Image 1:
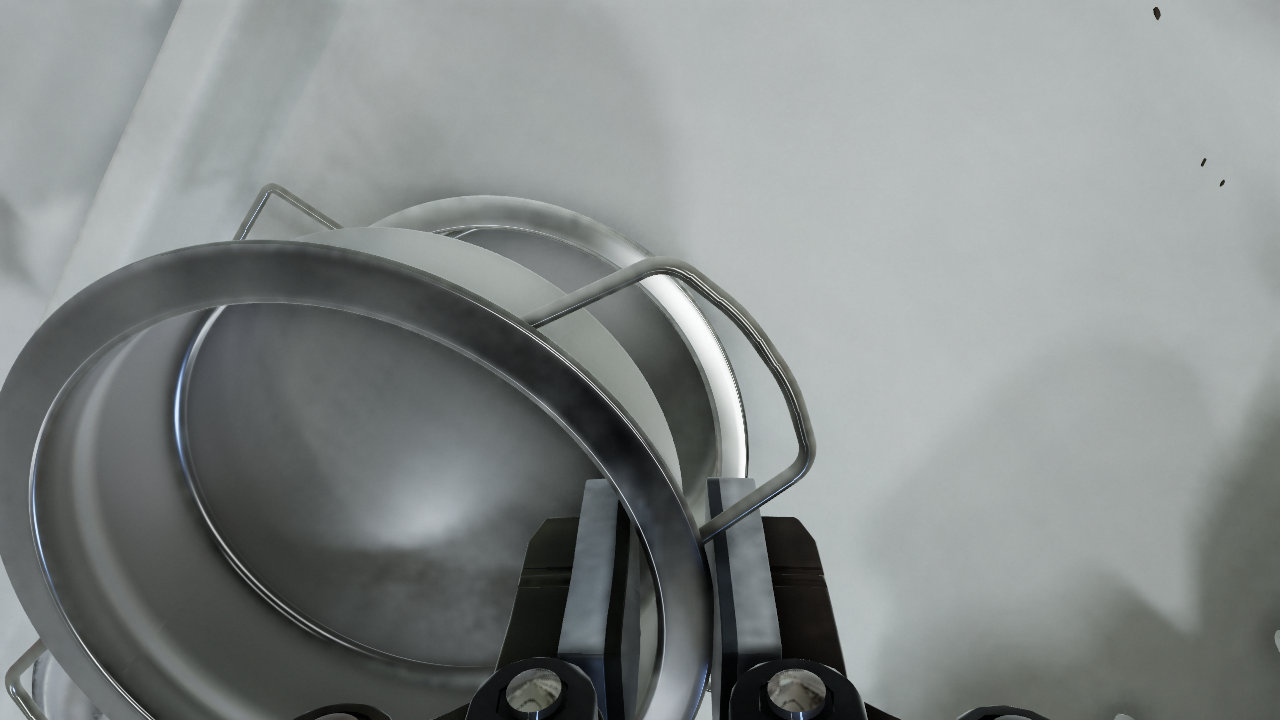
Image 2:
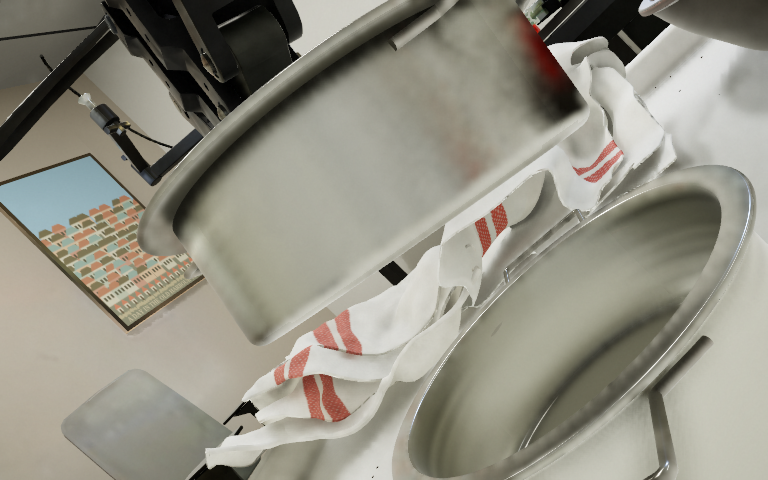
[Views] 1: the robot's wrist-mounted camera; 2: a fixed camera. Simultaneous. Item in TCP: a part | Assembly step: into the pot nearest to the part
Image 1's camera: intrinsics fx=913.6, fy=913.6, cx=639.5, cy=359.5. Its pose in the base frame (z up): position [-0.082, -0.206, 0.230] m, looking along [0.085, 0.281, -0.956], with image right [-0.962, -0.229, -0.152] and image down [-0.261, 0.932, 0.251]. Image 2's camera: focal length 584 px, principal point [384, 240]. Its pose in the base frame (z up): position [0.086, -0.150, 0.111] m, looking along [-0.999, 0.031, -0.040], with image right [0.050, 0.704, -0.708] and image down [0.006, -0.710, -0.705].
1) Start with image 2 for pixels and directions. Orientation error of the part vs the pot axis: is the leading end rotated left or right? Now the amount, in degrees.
Left, 10°
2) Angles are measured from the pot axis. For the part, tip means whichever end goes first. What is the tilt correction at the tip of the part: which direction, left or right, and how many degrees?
Right, 10°
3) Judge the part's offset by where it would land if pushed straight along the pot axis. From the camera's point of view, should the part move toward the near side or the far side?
Toward the far side.
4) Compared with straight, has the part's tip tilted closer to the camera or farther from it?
Closer to the camera.
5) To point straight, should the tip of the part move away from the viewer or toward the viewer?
away
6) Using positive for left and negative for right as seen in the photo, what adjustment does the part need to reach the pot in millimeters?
-6.0 mm
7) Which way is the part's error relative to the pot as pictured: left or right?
Left
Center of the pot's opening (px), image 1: [497, 449]
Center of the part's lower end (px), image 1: [421, 477]
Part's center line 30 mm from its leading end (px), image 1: [339, 601]
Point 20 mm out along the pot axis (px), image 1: [462, 488]
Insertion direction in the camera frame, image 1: [0.15, -0.25, 0.96]
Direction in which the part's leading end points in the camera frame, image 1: [0.14, -0.43, 0.89]
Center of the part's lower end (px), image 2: [422, 235]
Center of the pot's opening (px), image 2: [543, 318]
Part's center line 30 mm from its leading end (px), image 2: [343, 123]
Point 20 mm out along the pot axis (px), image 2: [481, 256]
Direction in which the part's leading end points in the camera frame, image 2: [0.57, 0.82, -0.02]
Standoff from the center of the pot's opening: 33.0 mm
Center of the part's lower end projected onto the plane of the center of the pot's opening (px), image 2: [528, 341]
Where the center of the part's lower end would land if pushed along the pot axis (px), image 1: [485, 414]
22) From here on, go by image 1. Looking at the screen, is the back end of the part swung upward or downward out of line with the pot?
downward
